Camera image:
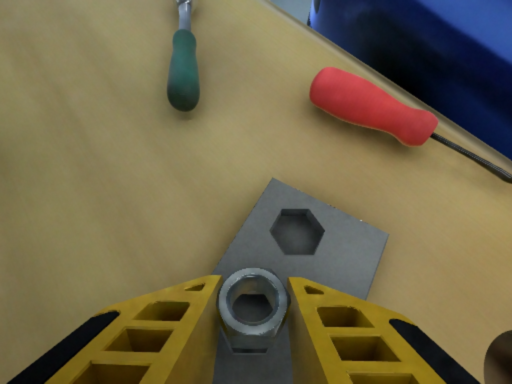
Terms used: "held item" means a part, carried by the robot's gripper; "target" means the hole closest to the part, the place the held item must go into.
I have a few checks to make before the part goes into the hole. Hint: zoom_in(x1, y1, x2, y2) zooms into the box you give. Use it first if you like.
zoom_in(180, 254, 310, 384)
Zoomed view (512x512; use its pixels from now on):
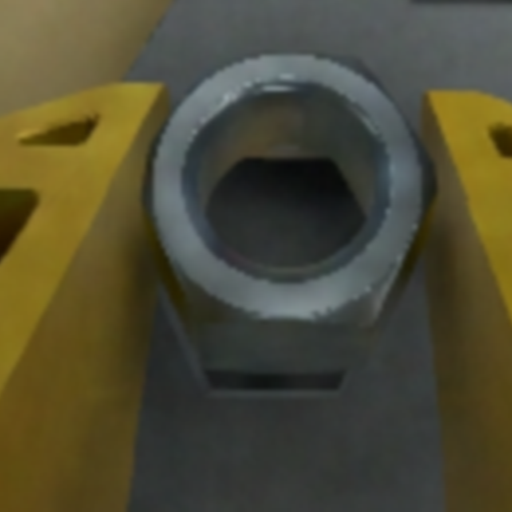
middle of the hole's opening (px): (273, 266)
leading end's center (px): (285, 233)
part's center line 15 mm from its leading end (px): (287, 151)
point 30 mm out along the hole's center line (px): (262, 258)
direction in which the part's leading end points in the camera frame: [-0.02, 0.74, 0.67]
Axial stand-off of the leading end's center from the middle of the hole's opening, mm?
Hard to tell when looking along the axis: roughly 18 to 31 mm. A look from the side would help.
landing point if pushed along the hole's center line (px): (289, 244)
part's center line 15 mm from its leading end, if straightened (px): (282, 223)
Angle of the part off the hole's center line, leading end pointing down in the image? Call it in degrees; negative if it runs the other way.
20.3
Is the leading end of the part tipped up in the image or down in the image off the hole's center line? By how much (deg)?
down, 20.3°
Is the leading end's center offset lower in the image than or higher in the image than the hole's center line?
higher
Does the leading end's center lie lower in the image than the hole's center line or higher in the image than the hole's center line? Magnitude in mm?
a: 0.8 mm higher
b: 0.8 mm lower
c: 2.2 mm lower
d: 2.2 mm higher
d
